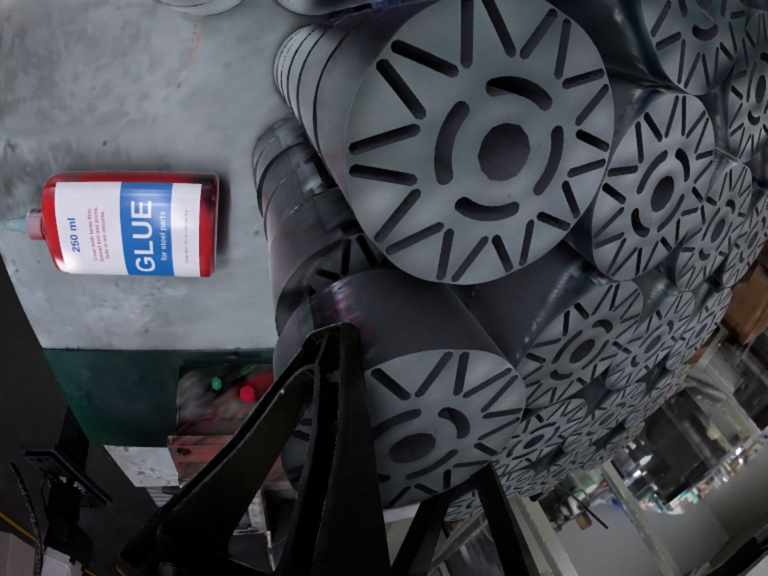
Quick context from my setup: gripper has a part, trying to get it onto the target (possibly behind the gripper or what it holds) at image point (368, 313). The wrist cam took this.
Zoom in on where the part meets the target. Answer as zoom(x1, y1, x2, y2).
zoom(180, 170, 560, 550)
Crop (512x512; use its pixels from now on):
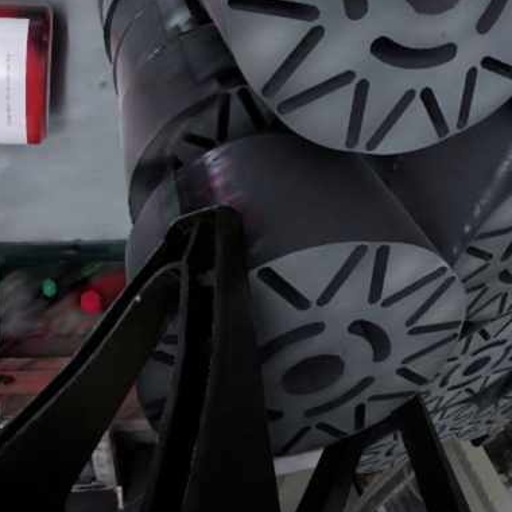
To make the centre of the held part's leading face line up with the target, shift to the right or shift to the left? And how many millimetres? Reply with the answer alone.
right, 3.9 mm
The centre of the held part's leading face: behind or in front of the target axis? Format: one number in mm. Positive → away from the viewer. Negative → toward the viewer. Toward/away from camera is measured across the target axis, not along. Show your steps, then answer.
Leading end at [265, 256], target at [254, 193]
Gap along the axis ≈ 22.2 mm
Pushed straight on, it lands at [244, 203]
Its miss has a component of 5.6 px away from the viewer
Scale that way ≈ 2.42 px/mm
Offset = 5.6 / 2.42 = 2.3 mm
=> +2.3
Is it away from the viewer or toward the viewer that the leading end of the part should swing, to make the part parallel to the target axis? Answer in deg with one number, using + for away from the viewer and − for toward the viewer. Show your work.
If it were straight, the part would be seen about 50° from end-on
It's seen about 44° from end-on
Its tail end leans 50 - 44 = 6° toward the viewer, so its leading end points away from the viewer
=> -6
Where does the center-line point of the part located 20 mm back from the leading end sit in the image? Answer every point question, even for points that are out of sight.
[286, 309]
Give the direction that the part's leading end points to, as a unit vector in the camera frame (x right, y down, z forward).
[-0.27, -0.49, 0.83]
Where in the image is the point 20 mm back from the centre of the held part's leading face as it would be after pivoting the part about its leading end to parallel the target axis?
[288, 314]
